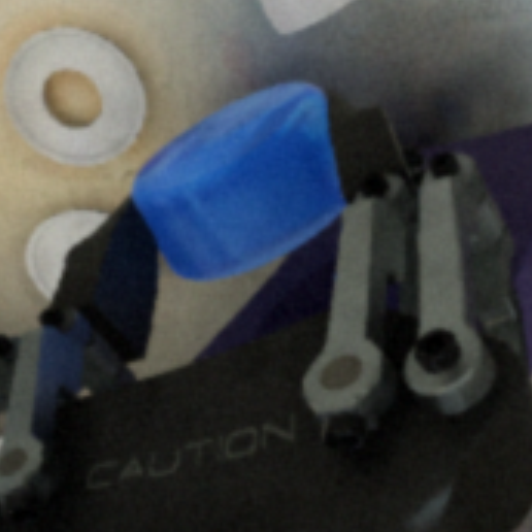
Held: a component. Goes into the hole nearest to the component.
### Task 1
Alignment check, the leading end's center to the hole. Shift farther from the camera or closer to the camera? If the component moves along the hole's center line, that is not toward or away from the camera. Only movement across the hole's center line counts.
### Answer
Closer
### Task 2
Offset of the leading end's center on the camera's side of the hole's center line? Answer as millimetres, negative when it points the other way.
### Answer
-20.8
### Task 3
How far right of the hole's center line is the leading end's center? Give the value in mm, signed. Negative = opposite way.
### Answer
-4.7
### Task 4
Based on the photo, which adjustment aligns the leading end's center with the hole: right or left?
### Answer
Right
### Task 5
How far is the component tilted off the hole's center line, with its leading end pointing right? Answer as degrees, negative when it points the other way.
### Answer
-1
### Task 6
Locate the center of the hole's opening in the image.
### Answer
[354, 311]
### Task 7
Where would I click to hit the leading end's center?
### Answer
[267, 211]
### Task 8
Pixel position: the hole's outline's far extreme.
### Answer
[322, 266]
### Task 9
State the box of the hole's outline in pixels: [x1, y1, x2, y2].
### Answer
[247, 233, 466, 399]
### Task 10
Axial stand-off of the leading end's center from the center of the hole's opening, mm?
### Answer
28.4 mm
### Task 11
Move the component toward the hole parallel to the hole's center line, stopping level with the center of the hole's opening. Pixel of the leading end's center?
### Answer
[317, 287]
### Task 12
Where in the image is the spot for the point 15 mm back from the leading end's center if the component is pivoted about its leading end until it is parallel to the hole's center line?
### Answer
[238, 167]
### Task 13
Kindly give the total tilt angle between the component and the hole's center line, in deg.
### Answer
1
